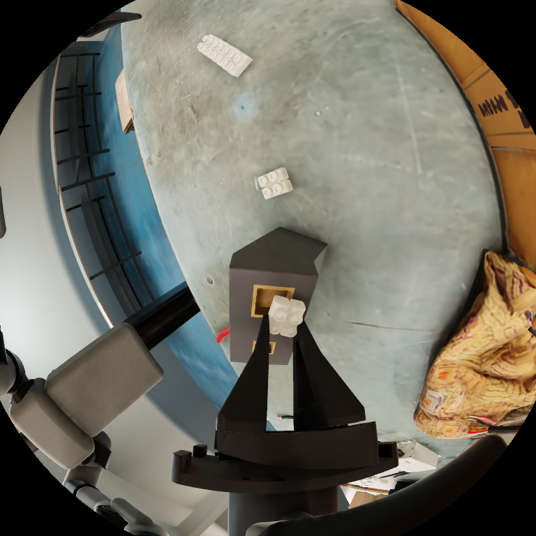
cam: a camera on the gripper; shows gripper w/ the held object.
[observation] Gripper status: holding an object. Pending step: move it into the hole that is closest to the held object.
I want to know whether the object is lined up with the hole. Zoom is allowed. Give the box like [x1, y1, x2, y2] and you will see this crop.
[230, 250, 330, 350]
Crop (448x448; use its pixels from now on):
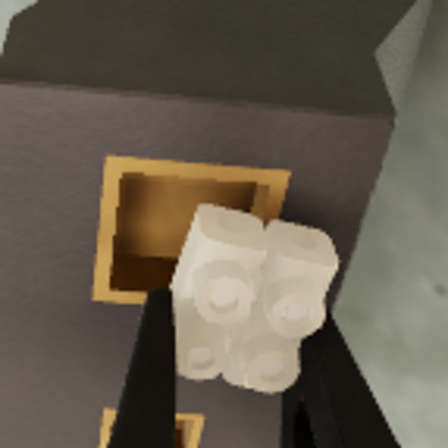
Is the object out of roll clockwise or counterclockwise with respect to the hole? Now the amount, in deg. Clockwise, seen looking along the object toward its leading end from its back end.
clockwise, 10 degrees
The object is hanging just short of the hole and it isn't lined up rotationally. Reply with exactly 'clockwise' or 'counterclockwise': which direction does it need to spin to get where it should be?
counterclockwise
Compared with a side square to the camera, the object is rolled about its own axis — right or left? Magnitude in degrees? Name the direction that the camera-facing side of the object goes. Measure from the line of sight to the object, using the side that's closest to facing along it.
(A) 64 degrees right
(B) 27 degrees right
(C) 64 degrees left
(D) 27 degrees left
B
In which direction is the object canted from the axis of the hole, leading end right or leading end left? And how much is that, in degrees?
left, 2 degrees
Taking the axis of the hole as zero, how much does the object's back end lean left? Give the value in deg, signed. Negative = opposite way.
-2
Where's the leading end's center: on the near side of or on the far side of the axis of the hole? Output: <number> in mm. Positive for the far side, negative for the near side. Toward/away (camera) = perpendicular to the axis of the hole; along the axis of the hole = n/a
5.1
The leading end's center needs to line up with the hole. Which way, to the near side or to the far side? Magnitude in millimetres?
near side, 5.1 mm
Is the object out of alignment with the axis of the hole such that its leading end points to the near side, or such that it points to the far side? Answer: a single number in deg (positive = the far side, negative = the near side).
12
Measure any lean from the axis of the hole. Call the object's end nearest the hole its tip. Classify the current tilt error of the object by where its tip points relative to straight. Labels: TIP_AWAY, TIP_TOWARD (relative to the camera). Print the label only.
TIP_AWAY
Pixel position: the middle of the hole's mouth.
(185, 240)
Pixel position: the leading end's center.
(238, 281)
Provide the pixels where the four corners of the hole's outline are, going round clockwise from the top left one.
(121, 171), (270, 184), (242, 299), (108, 290)
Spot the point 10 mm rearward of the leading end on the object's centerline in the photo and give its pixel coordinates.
(245, 319)
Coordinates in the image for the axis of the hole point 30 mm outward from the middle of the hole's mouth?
(190, 395)
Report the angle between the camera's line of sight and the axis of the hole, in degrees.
43 degrees
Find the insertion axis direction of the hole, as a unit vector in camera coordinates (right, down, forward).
[-0.01, -0.55, 0.84]
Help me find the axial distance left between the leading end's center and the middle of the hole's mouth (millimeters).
4.6 mm
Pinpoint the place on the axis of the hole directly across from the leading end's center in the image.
(186, 261)
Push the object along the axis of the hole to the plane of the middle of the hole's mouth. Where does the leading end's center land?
(236, 260)
